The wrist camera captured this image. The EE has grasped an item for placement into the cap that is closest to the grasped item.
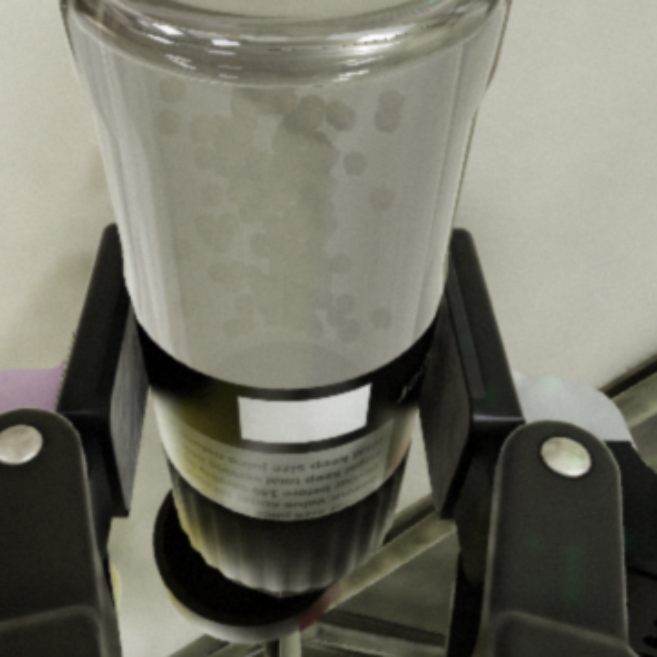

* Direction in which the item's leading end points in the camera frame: [0.01, 0.64, 0.77]
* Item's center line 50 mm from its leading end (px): (285, 357)
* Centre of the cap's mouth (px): (249, 530)
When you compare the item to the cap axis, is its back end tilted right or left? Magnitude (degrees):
Right, 1 degree
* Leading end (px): (286, 513)
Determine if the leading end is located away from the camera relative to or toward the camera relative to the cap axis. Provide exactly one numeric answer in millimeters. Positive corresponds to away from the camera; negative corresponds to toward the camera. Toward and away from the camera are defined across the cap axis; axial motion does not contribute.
-1
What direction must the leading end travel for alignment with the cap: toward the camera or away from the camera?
Away
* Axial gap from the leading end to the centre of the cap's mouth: 8 mm
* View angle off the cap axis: 27 degrees
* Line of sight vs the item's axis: 28 degrees
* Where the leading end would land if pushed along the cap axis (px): (287, 531)
